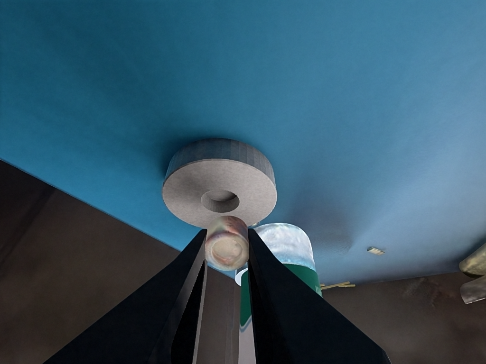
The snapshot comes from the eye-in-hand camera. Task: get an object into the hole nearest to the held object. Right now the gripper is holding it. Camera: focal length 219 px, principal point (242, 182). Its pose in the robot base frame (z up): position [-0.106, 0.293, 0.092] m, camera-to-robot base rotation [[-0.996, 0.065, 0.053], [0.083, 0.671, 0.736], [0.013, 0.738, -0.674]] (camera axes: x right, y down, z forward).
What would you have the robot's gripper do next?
Tilt the object's rear end 23° away from the camera, pivoting on its leading end. Shift the object 5.1 mm left. Then guide it straight in.

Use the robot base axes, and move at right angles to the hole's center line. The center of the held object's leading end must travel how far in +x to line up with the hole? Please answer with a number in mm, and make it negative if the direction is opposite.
+5.0

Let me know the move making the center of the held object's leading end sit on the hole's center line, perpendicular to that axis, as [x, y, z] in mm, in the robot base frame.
[5.0, -1.3, 0.0]

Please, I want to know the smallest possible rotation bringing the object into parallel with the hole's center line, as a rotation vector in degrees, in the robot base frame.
[-23, 3, 0]

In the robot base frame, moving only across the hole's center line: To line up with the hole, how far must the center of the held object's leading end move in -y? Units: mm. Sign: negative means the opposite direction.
+1.3

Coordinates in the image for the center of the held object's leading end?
(227, 232)

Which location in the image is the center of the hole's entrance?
(220, 201)

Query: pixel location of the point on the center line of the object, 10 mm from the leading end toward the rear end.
(227, 245)

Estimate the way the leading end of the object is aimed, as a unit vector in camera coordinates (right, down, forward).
[-0.03, -0.41, 0.91]

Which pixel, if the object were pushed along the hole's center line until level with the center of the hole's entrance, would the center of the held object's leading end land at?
(228, 202)
